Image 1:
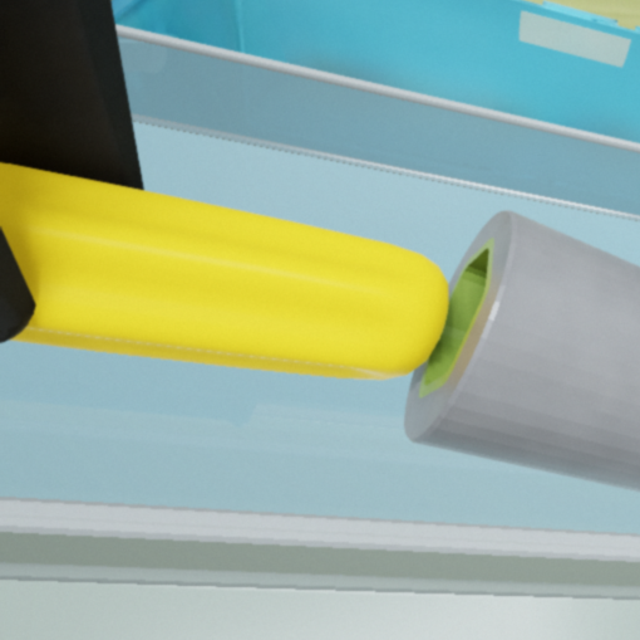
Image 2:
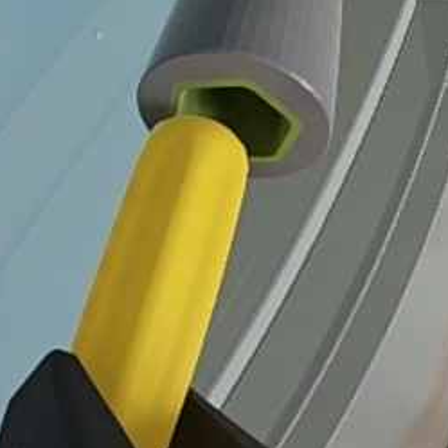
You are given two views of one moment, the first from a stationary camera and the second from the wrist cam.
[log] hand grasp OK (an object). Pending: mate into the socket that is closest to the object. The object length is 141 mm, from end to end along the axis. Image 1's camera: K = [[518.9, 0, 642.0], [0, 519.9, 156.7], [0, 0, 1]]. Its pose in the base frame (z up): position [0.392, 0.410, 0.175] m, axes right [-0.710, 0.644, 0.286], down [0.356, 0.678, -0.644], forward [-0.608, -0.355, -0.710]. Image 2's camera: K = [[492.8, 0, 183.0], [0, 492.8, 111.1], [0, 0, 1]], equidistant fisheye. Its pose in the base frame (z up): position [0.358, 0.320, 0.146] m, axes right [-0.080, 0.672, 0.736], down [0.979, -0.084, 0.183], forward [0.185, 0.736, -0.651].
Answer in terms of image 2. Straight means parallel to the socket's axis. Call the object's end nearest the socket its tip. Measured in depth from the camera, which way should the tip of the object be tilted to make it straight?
Away from the camera
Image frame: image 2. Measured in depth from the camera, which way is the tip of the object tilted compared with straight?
Toward the camera
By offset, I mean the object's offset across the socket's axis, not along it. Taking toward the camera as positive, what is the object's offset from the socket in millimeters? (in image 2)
-2 mm
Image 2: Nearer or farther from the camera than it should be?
farther
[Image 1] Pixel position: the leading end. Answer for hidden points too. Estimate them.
(441, 321)
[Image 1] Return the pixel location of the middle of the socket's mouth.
(457, 314)
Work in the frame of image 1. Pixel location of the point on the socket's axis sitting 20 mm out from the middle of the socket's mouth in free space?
(306, 264)
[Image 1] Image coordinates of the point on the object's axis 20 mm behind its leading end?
(284, 295)
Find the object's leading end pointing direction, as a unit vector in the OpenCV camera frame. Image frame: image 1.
[0.85, 0.30, 0.43]
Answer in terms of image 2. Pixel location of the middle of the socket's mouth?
(231, 125)
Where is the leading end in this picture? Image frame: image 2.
(203, 129)
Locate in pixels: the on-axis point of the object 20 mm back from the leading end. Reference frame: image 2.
(167, 245)
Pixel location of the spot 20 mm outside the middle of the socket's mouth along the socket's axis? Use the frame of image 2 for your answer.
(200, 237)
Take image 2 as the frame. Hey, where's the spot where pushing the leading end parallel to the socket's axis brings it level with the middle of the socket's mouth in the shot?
(205, 125)
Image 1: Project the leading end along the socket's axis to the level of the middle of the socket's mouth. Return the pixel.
(446, 323)
